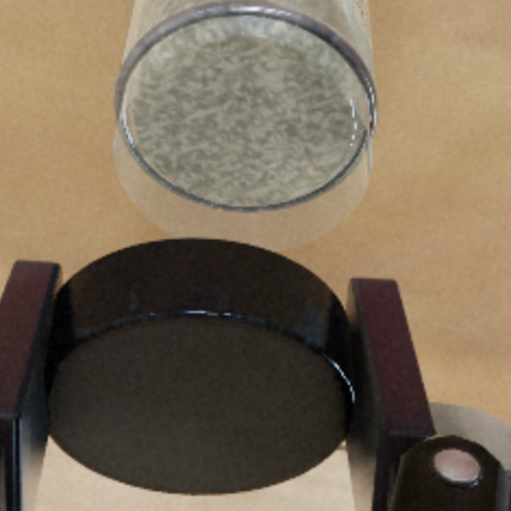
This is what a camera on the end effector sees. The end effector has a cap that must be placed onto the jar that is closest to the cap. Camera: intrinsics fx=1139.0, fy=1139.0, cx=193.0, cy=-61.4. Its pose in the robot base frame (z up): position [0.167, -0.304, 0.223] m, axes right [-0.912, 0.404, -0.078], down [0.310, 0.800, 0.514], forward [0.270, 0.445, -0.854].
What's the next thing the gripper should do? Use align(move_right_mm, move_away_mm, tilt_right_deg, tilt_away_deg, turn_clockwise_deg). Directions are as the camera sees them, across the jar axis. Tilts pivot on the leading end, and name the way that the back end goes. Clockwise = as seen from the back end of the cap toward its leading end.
align(4.6, -16.1, -3, -5, 0)

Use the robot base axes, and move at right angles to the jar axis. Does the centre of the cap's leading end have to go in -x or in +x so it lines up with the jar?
-x

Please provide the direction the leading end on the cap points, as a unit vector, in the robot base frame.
[0.01, -0.10, -1.00]

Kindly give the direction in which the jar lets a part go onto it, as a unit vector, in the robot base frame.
[0.00, 0.00, -1.00]

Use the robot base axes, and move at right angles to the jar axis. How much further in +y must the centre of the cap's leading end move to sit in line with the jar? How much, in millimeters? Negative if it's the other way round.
-12

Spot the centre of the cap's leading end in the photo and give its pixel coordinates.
(197, 336)

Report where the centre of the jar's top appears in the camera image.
(241, 161)

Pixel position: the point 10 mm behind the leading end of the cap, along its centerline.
(195, 398)

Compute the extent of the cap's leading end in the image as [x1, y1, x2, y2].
[45, 236, 349, 420]

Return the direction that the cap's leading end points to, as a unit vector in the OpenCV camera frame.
[0.03, -0.59, 0.81]

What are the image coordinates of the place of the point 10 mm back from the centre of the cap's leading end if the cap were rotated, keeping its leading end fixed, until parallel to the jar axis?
(192, 394)

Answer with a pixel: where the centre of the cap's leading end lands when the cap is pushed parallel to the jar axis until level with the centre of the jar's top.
(206, 234)
